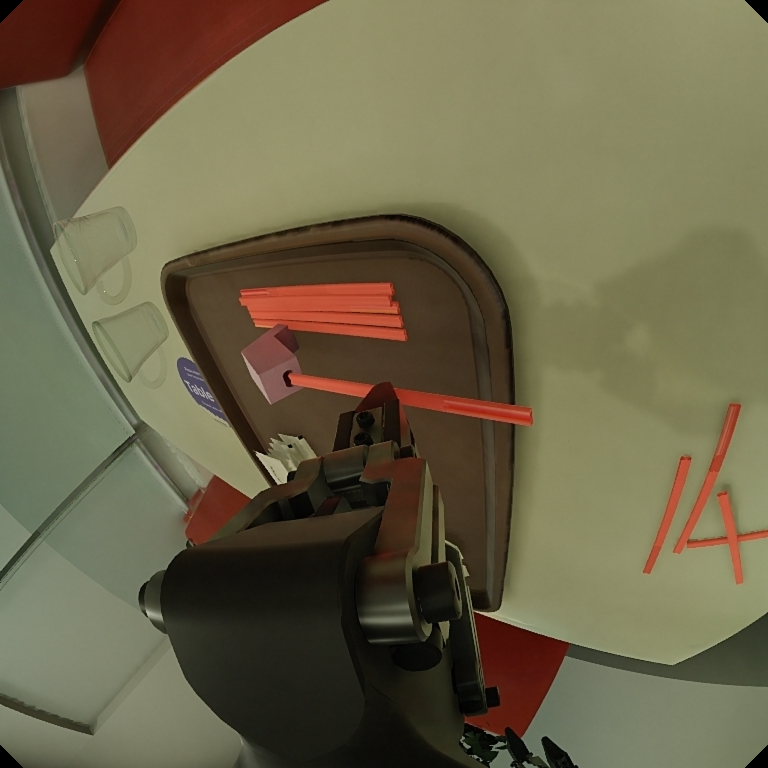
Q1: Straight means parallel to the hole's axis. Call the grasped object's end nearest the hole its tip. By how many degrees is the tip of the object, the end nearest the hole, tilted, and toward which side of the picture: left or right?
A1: 16° to the left
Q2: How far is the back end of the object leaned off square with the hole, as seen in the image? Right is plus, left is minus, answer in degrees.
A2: 16°
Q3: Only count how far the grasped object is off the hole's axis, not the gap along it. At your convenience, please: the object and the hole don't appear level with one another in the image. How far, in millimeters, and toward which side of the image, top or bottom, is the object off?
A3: Toward the top, 2.3 mm
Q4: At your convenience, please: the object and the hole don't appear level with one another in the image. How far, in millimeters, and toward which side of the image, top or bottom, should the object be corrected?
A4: Toward the bottom, 2.3 mm
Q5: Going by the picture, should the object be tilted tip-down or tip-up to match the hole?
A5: tip-up
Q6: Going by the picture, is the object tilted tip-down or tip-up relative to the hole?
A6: tip-down
